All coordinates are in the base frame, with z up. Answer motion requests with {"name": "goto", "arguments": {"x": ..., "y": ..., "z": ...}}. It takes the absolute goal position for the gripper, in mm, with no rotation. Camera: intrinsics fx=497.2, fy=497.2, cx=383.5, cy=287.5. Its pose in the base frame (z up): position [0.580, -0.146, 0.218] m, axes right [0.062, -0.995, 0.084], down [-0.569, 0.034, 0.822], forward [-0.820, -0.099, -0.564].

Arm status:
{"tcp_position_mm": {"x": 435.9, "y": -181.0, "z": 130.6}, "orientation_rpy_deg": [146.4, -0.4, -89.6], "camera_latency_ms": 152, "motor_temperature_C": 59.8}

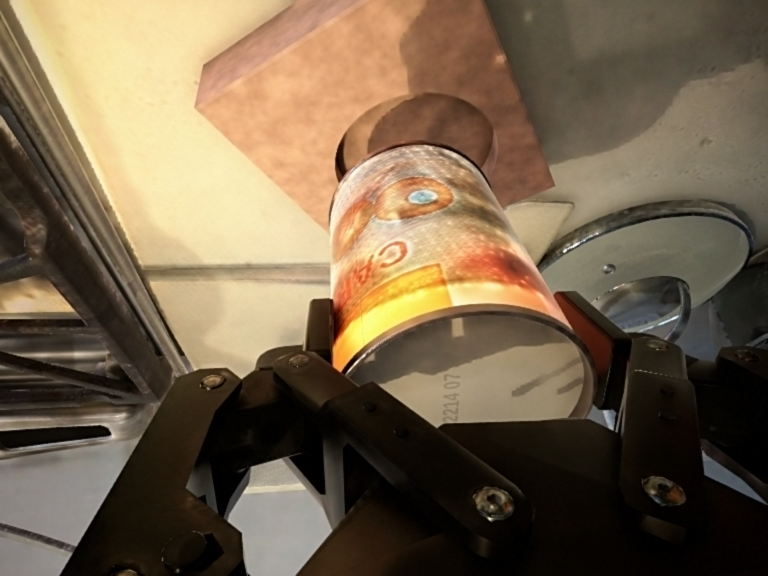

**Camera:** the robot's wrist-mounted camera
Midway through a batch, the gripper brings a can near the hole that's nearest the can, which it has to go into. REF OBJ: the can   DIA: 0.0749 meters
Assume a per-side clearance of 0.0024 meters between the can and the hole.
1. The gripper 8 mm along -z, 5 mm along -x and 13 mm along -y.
{"name": "goto", "arguments": {"x": 430.9, "y": -194.0, "z": 122.6}}

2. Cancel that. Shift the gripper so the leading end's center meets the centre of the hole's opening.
{"name": "goto", "arguments": {"x": 437.3, "y": -187.3, "z": 95.2}}
